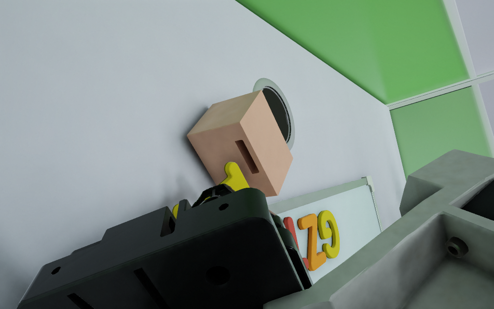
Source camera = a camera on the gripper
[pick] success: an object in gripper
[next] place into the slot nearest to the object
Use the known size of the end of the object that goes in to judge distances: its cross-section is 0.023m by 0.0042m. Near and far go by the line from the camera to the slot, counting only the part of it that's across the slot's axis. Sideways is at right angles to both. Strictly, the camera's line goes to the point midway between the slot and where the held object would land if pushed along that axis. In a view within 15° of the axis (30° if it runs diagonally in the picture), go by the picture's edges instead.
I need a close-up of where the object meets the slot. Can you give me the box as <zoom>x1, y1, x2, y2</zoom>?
<zoom>180, 110, 280, 210</zoom>
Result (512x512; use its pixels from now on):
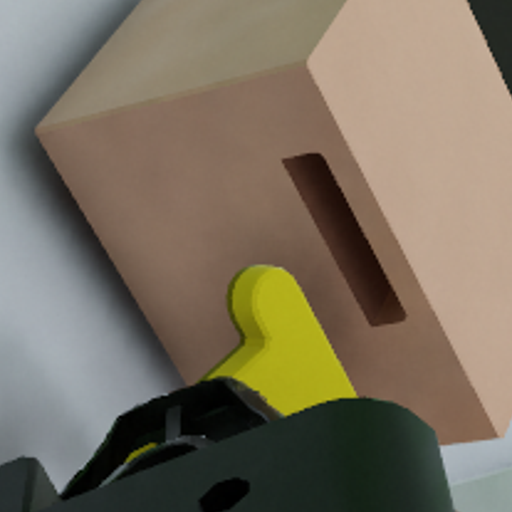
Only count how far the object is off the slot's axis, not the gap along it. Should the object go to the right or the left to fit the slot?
It should go to the left.
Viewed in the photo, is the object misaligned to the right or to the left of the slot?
Right
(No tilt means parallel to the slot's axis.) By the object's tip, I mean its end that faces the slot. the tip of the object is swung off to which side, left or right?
right
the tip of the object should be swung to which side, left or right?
left
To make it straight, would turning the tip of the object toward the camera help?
No
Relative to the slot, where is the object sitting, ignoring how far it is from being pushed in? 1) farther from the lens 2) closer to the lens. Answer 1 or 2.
1
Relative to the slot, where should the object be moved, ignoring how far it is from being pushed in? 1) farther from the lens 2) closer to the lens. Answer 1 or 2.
2
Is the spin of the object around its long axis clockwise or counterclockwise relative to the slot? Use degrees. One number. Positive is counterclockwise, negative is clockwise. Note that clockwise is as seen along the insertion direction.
1.0
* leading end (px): (320, 340)
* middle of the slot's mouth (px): (346, 241)
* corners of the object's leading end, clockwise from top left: (266, 257), (292, 259), (373, 420), (347, 417)
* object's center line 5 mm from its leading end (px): (290, 368)
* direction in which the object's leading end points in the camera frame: [0.63, -0.56, 0.54]
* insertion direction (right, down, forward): [0.33, -0.58, 0.74]
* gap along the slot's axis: 14.9 mm
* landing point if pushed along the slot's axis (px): (365, 257)
